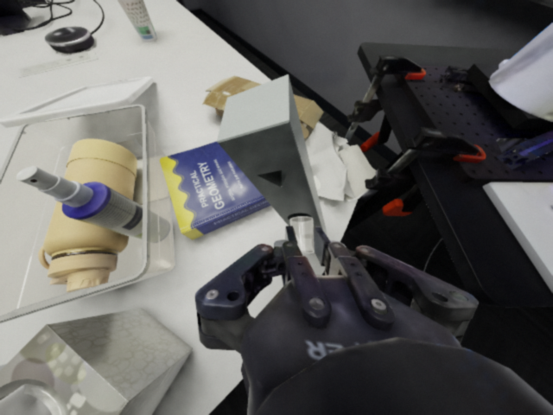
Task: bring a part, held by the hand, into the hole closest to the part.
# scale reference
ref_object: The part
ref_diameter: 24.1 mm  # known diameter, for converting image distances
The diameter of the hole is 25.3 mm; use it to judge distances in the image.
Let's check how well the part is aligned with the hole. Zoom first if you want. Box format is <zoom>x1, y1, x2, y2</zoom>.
<zoom>260, 180, 360, 280</zoom>
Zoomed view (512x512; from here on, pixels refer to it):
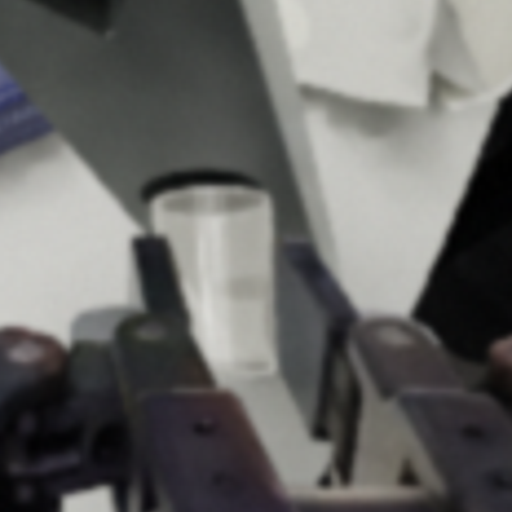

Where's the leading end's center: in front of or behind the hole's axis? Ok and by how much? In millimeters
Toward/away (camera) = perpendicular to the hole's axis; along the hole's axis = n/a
Can't tell exactly from this view: probably between 7.0 mm in front and 4.0 mm behind. I'd look again from closer, or from another side.

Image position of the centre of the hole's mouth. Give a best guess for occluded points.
(200, 193)

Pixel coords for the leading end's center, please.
(211, 201)

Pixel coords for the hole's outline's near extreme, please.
(199, 169)

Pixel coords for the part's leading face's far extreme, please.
(211, 215)

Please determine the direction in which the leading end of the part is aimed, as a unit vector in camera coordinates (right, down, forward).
[0.01, -0.94, 0.33]

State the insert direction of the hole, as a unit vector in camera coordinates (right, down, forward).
[0.02, -0.90, 0.43]

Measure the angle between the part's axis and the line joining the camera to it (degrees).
75

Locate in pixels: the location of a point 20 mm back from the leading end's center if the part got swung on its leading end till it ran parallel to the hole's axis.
(215, 296)

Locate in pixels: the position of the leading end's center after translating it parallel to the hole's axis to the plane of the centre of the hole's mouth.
(210, 192)
